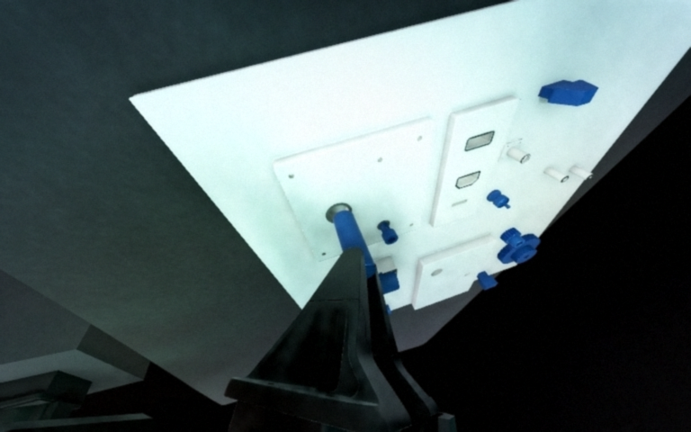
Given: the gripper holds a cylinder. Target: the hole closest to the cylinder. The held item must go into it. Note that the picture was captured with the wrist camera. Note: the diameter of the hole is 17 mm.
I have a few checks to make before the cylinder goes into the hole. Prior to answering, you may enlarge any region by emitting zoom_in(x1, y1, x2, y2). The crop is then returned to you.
zoom_in(290, 160, 390, 260)
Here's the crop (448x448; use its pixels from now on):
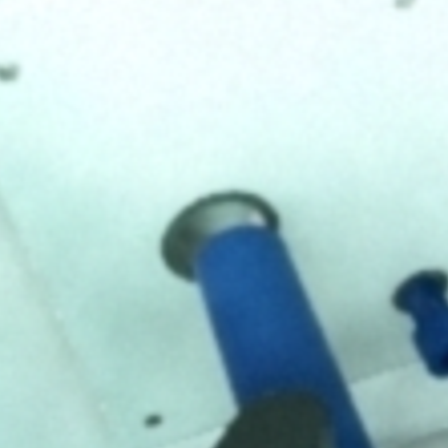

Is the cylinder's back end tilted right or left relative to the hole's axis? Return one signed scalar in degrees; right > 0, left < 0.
-0.6

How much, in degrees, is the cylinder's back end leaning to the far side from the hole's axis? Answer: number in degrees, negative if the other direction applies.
-1.0

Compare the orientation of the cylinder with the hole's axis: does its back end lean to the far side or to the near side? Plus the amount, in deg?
1.0° to the near side

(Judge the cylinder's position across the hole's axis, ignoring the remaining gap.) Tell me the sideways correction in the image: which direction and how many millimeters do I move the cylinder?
Left, 1.9 mm

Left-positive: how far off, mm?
-1.9 mm

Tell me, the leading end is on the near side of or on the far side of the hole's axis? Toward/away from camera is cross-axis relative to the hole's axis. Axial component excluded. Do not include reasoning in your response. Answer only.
Near side
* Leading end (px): (240,259)
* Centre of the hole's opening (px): (221,239)
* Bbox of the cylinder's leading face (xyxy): [193, 221, 286, 294]
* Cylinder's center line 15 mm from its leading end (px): (263,322)
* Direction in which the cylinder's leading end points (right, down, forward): [-0.25, -0.65, 0.72]
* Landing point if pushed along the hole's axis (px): (222,214)
